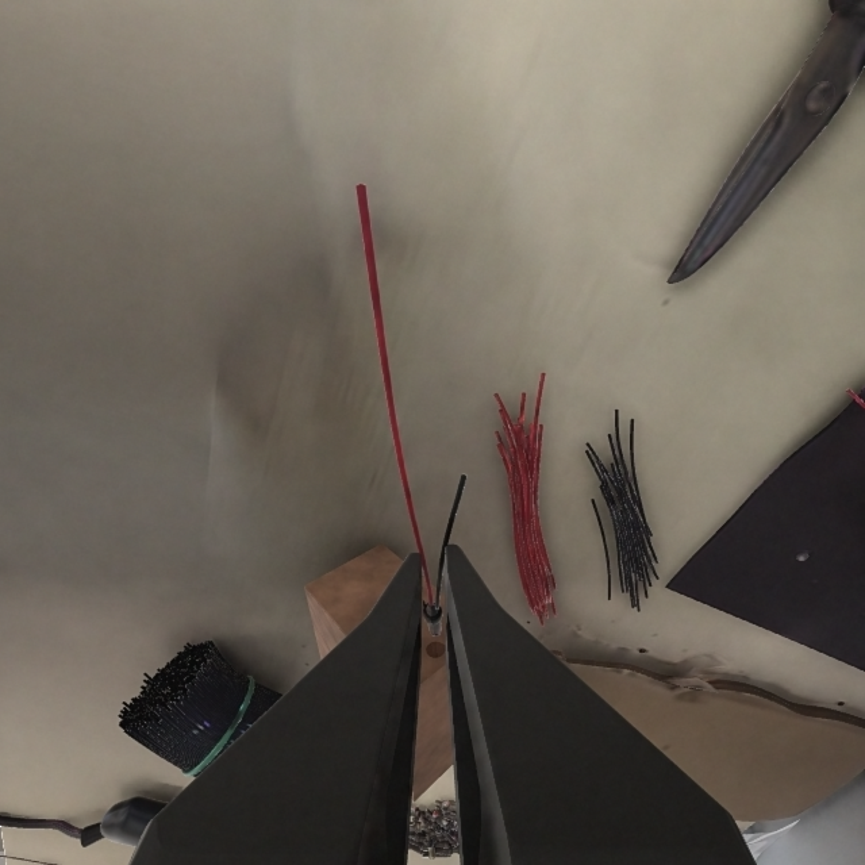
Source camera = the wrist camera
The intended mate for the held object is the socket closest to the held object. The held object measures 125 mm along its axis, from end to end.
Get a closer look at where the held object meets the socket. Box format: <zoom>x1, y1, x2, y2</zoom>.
<zoom>300, 510, 550, 760</zoom>
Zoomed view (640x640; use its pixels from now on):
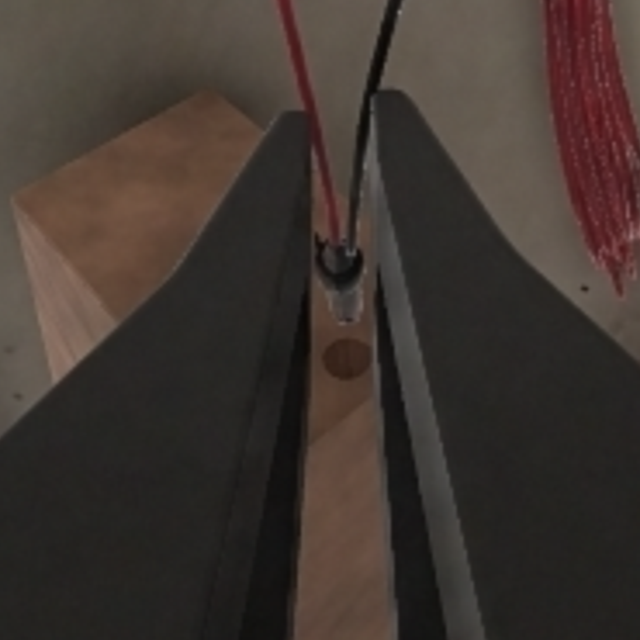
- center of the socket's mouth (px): [349, 358]
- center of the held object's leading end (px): [346, 311]
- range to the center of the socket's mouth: 17.2 cm
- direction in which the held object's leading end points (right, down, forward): [0.06, 0.71, 0.70]
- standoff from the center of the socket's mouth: 19 mm
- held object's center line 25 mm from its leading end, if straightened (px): [334, 148]

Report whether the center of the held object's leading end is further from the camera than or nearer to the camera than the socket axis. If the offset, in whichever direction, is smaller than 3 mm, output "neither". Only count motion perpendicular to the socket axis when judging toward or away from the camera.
nearer

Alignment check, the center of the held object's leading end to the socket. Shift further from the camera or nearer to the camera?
further

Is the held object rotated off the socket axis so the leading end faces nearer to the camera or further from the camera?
further
